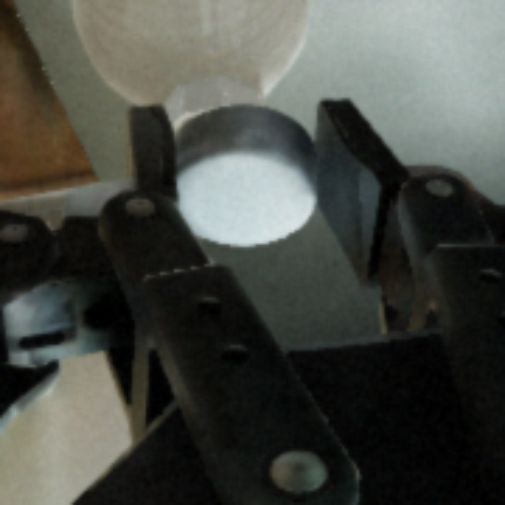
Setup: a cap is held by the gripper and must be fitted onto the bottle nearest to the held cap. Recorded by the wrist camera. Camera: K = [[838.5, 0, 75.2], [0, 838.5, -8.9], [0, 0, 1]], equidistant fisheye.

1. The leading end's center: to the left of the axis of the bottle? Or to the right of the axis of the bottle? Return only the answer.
right
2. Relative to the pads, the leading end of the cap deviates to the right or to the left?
right
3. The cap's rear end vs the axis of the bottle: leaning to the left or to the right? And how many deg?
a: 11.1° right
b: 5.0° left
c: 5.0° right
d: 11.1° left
d
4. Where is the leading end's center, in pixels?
(243,155)
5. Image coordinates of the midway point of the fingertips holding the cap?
(240,145)
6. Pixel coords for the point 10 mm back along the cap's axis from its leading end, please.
(240,191)
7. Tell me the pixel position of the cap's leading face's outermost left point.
(173,158)
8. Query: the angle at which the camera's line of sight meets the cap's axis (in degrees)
46.2°
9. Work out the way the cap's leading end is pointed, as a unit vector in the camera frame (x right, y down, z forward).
[0.20, -0.57, 0.79]
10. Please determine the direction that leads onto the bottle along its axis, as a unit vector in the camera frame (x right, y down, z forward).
[0.01, -0.58, 0.81]
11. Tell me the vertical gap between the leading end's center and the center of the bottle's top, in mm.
4.9 mm
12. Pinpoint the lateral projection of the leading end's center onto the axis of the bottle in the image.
(217,163)
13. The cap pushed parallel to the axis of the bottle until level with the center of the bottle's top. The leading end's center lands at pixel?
(240,139)
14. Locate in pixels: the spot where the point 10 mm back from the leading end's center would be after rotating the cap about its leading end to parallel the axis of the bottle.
(250,192)
